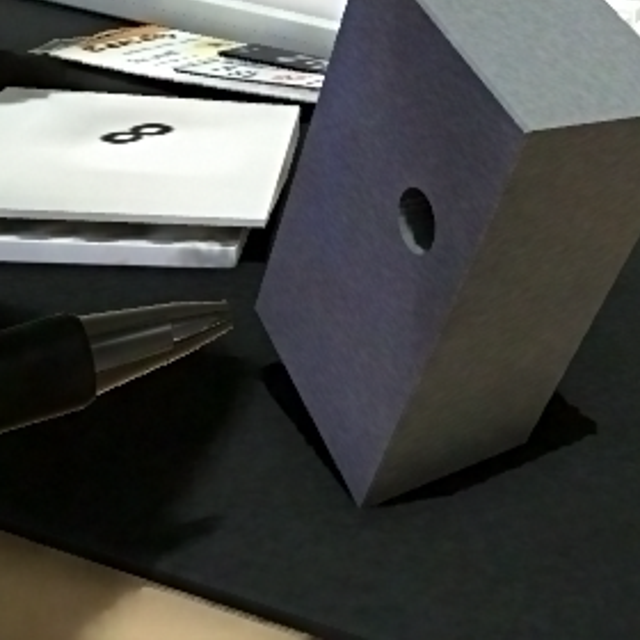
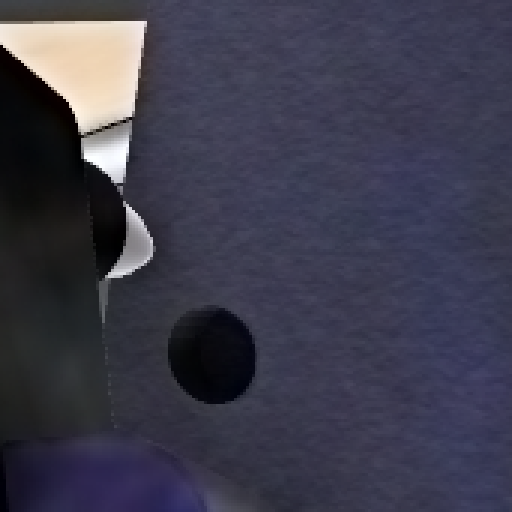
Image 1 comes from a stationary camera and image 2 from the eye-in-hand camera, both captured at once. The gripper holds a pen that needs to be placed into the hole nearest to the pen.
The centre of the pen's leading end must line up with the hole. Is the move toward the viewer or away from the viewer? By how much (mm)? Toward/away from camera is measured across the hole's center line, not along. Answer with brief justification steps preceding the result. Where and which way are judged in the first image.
The first image: leading end at (228, 314), hole at (416, 220)
The second image: leading end at (135, 247), hole at (211, 354)
Let g be the gap along the axis, d the offset away from the first image's camera, and s the offset downward in the first image
s ≈ 7.0 mm
In the first image it looks 25.3 mm out along the axis: 0.86 g + 0.51 d - 0.01 s = 25.3
In the second image it looks 5.8 mm out along the axis: 0.3 g - 0.78 d + 0.54 s = 5.8
Solving: g = 25.3 mm, d = 7.1 mm
=> 7.1 mm toward

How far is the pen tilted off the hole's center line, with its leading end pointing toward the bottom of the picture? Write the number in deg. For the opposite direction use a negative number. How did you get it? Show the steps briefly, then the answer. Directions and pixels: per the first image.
Leading end at (228, 314)
20 mm back along its center line: (53, 365)
If it were straight, that would be at (54, 355)
The difference has a component of 9.5 px toward the bottom of the picture
At about 8.77 px/mm, that's 9.5 / 8.77 = 1.1 mm
Its tail end leans asin(1.1 / 20) = 3° that way, so its leading end points toward the top of the picture
=> -3
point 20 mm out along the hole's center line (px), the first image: (281, 247)
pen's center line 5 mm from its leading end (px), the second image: (117, 241)
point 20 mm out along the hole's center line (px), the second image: (147, 359)
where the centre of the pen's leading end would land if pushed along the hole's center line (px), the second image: (215, 254)
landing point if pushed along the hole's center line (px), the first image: (399, 274)
